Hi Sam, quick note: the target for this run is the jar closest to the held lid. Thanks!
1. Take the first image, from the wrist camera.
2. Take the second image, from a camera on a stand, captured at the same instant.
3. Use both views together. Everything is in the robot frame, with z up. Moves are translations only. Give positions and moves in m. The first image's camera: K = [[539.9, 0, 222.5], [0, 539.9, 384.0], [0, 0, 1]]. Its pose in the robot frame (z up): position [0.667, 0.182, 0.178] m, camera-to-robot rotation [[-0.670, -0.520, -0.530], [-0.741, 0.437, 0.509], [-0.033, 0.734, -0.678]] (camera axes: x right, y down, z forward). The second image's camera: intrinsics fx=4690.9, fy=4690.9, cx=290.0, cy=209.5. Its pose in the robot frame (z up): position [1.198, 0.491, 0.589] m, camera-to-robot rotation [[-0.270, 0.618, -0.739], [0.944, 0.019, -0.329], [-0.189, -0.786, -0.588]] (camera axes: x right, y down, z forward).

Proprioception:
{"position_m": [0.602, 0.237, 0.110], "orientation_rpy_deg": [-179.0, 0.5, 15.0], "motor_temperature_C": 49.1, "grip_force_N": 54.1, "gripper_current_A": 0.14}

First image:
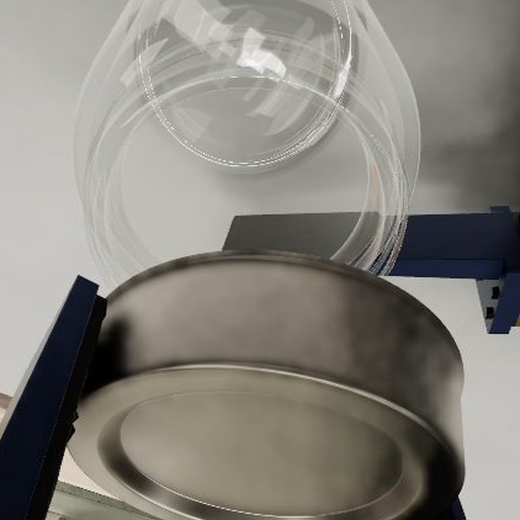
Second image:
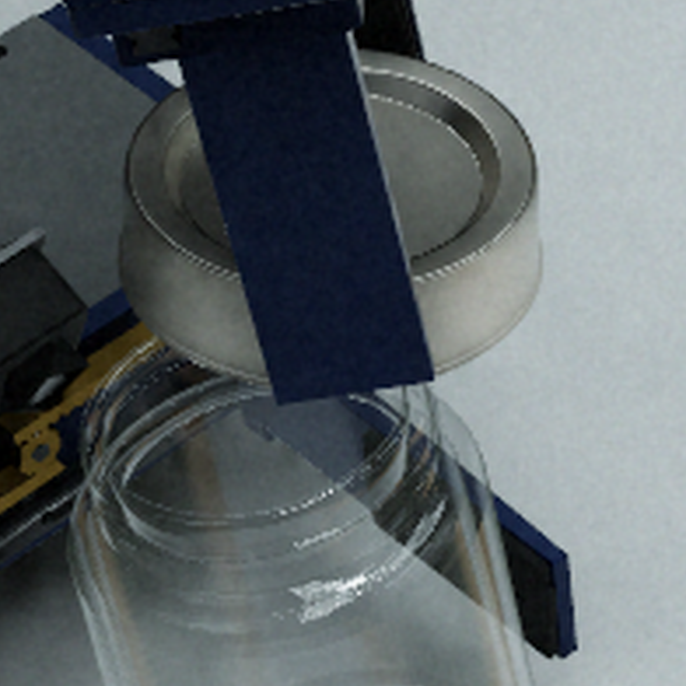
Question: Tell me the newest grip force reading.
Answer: 54.1 N
